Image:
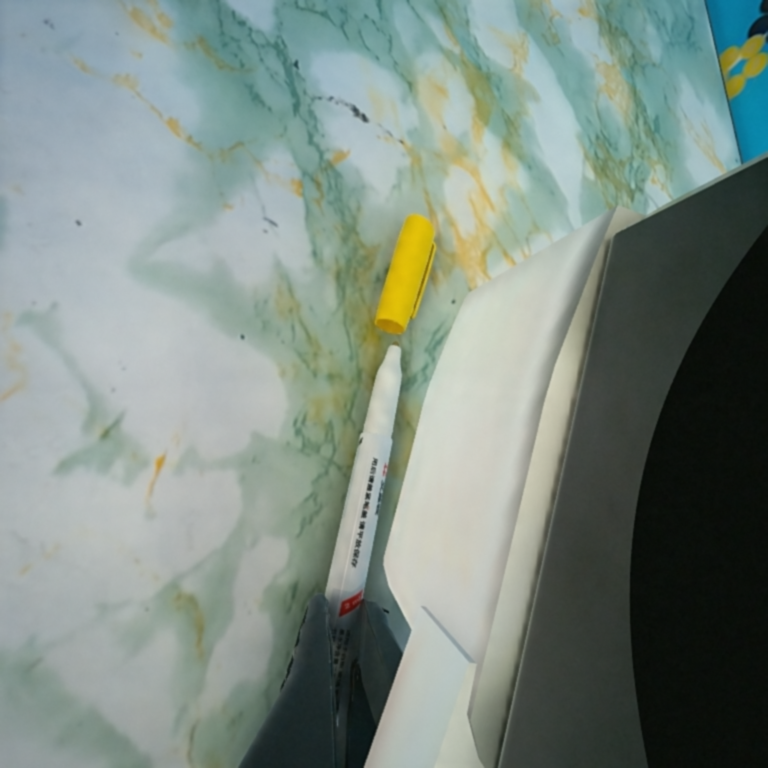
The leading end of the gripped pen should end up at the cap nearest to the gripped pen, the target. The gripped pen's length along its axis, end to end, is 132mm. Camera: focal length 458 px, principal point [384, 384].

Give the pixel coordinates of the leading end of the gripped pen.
[396, 341]
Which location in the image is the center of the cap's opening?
[389, 326]
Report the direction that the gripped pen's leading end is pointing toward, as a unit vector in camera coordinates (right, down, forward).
[0.19, -0.93, 0.32]
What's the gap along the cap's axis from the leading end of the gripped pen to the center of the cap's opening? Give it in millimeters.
4.6 mm
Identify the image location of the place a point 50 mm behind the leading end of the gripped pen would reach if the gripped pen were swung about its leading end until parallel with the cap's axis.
[352, 490]
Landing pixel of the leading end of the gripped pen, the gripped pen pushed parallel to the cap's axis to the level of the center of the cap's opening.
[399, 329]
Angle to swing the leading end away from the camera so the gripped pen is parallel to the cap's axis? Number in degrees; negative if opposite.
-0.6
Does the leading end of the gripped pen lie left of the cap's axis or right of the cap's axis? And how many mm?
Right, 3.5 mm
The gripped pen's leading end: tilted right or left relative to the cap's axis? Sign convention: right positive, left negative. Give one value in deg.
-4.3
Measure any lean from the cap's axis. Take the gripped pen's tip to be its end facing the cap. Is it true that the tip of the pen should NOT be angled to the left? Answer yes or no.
yes
